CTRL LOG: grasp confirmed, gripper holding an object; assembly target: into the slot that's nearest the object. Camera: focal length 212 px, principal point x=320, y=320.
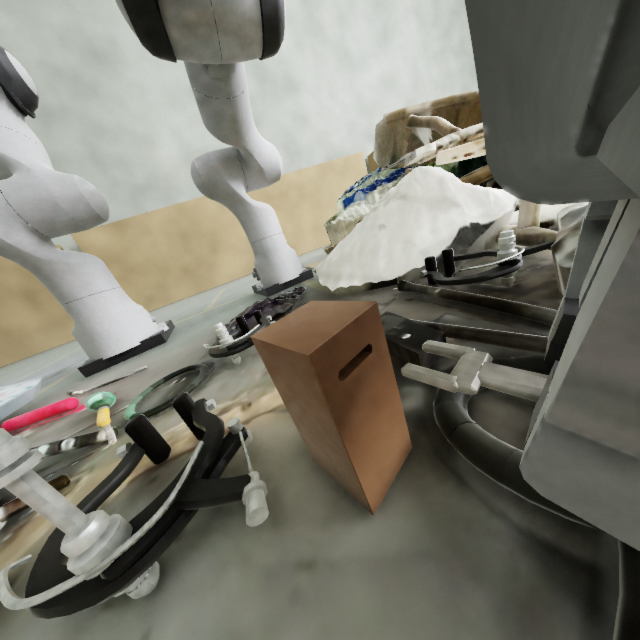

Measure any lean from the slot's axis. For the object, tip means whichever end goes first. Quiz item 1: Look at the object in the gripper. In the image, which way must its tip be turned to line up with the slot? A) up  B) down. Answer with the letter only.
B
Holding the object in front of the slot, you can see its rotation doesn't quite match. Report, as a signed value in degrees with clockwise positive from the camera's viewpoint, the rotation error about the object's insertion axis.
+2.7 degrees
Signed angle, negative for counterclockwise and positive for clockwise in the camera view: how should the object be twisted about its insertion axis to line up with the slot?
-2.7°
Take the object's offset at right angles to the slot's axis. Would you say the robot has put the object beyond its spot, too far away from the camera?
Yes
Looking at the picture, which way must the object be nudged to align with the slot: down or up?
Down
